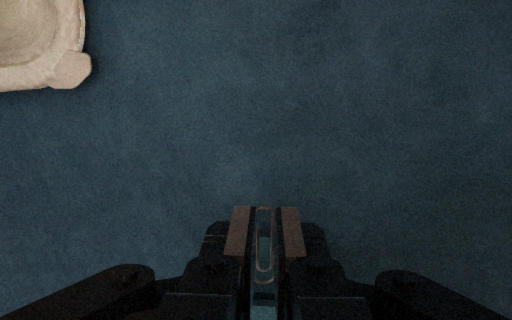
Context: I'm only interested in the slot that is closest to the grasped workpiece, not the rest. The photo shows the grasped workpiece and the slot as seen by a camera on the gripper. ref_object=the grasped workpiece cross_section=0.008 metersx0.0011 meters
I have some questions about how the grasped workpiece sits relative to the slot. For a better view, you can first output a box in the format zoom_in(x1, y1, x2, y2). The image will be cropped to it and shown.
zoom_in(200, 170, 350, 320)
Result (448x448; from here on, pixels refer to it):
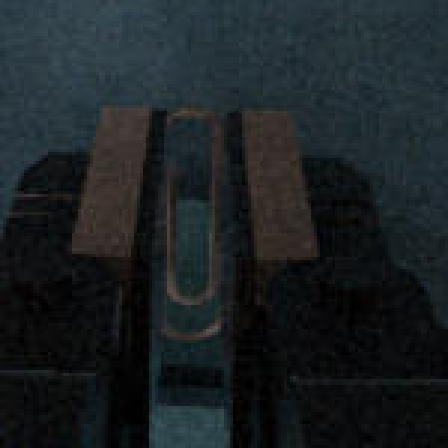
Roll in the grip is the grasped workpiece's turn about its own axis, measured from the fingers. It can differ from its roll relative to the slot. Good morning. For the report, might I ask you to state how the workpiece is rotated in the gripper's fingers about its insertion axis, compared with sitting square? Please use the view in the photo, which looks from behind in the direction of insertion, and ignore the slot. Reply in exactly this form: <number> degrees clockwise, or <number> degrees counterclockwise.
13 degrees counterclockwise
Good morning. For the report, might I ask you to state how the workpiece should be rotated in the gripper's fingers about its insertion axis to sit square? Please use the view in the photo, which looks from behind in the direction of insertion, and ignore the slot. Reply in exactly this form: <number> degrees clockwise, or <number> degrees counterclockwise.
13 degrees clockwise
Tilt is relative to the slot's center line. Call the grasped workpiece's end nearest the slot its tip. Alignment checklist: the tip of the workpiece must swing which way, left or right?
right
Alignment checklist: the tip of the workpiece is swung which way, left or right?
left
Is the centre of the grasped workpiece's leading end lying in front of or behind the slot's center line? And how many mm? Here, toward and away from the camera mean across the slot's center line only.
0.0 mm
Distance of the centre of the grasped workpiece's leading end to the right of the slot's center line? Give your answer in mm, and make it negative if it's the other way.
0.2
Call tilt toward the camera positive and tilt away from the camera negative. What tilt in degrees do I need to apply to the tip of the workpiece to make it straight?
+2°
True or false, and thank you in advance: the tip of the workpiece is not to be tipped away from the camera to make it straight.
True
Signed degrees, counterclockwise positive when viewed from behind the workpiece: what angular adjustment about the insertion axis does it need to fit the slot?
-23
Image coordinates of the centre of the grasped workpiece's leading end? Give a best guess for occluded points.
[192, 340]
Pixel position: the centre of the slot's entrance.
[193, 376]
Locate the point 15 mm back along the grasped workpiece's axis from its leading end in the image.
[193, 220]
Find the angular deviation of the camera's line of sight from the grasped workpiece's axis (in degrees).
55
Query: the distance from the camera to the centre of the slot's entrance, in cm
17.4 cm
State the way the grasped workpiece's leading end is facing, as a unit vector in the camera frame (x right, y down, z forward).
[0.00, 0.93, 0.36]
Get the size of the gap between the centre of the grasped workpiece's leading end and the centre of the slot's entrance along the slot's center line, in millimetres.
4.5
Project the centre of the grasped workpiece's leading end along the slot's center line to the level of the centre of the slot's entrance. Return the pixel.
[195, 376]
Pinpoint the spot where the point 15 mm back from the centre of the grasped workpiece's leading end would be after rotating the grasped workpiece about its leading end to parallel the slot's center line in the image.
[181, 218]
